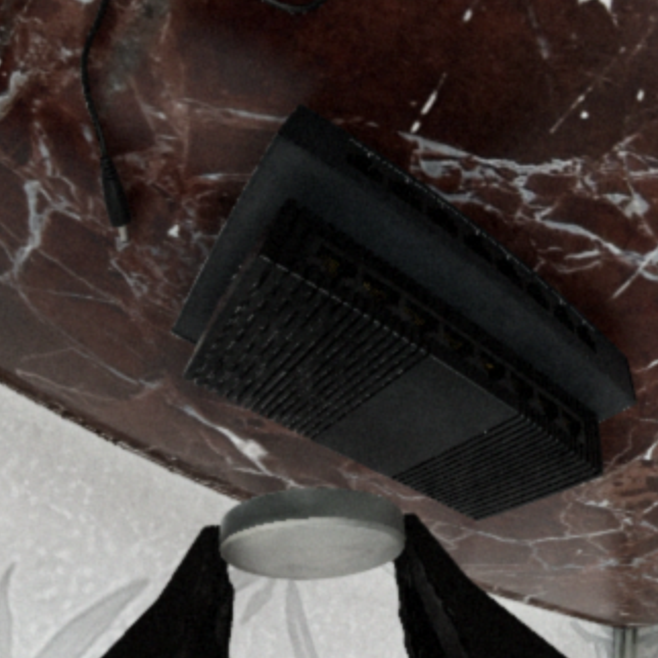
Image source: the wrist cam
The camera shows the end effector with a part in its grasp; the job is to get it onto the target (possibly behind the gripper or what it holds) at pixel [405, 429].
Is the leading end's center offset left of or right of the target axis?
left
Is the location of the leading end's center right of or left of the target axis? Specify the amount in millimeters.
left, 21.4 mm
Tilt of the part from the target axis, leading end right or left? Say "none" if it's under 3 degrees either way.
left
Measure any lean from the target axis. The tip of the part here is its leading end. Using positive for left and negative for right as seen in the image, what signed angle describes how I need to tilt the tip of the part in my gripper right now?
-16°
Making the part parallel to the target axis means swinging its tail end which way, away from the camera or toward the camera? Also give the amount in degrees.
away, 2 degrees
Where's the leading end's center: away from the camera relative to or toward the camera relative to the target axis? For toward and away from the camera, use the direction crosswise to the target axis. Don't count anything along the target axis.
toward
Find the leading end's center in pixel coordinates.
(311, 526)
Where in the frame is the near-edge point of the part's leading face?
(310, 486)
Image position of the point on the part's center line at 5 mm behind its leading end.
(312, 544)
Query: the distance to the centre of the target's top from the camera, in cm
15.8 cm
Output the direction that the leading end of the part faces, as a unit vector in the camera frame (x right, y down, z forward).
[-0.06, -0.78, 0.62]
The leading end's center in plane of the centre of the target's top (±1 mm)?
no
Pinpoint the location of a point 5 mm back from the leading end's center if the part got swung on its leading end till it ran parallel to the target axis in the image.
(307, 543)
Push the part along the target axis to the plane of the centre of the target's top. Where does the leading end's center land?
(343, 397)
